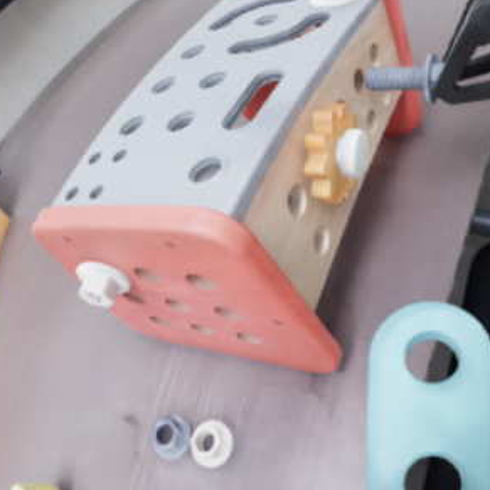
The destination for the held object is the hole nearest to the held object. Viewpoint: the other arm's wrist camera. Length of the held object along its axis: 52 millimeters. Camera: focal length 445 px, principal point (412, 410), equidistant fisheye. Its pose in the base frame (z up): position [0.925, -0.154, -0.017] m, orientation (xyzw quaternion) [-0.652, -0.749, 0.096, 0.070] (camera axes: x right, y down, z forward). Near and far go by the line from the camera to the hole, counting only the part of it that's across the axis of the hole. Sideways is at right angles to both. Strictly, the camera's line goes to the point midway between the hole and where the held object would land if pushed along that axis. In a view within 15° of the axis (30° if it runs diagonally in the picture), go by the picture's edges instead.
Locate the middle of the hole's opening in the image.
(359, 81)

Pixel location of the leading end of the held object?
(368, 78)

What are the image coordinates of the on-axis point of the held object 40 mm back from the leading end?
(432, 77)

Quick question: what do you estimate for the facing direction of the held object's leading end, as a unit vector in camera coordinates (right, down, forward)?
[-0.97, -0.17, 0.18]

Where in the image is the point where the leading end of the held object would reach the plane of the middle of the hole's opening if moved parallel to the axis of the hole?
(361, 79)

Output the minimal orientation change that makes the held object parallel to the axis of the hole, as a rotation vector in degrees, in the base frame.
[2, 0, -1]

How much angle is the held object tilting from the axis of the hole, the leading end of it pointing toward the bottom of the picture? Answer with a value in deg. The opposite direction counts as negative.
-2

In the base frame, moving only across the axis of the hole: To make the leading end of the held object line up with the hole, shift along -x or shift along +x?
+x

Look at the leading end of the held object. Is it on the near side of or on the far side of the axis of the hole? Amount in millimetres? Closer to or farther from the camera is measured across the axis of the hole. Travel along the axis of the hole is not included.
Unclear from this view: somewhere between 6.0 mm to the near side and 6.0 mm to the far side. A closer look or another angle would help.

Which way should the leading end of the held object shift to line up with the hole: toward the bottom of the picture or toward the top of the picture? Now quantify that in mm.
down, 1.6 mm

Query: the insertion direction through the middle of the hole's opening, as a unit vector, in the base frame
[-0.08, -0.98, -0.16]
